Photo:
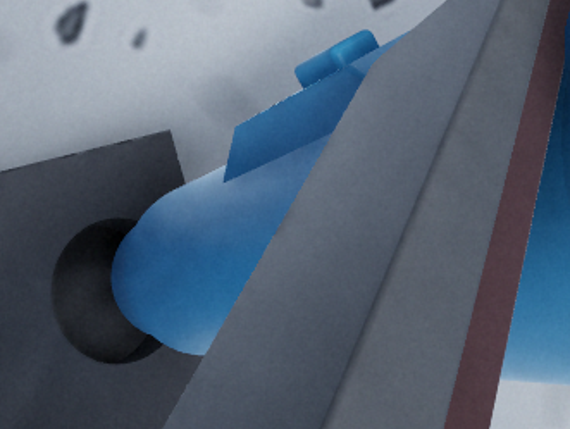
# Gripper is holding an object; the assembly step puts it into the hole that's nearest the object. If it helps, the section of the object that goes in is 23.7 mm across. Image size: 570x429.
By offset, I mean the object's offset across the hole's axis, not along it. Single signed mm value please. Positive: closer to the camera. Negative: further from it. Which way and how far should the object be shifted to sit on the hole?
9.0

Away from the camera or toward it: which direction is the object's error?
Away from the camera.

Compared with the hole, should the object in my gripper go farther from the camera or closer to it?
It should go closer to the camera.

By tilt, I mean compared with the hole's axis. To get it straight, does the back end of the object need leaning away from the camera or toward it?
Away from the camera

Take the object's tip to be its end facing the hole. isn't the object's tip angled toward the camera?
no

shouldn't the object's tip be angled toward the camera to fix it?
yes
